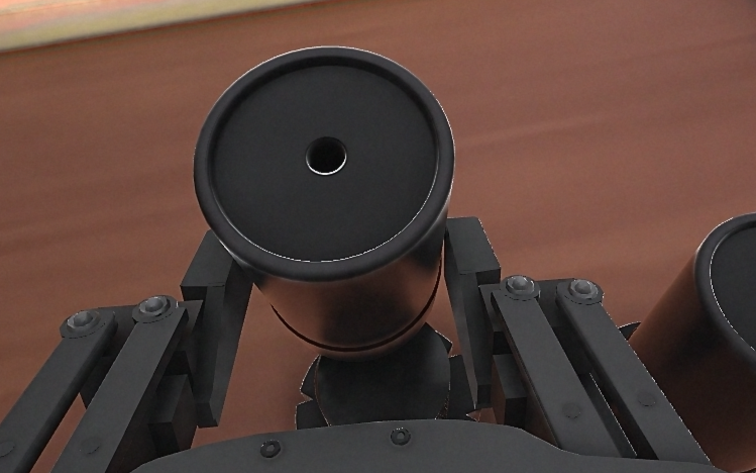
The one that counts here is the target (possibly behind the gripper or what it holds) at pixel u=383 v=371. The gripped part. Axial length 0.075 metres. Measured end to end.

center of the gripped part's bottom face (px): (357, 278)
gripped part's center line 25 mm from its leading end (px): (350, 250)
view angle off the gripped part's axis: 15°
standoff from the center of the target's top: 9.7 mm
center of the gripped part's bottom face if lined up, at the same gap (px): (380, 358)
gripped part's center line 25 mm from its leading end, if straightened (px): (346, 228)
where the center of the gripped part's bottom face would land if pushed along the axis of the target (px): (360, 294)
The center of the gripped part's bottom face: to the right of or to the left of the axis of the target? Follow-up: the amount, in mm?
left, 1.8 mm
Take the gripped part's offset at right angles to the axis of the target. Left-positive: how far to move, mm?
-1.8 mm
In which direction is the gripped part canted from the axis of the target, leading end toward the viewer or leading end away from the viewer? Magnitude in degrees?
away, 13°
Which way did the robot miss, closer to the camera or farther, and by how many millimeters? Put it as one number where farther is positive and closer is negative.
+22.8 mm
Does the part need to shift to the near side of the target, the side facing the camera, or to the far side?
near
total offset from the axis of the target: 22.9 mm
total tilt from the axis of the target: 13°
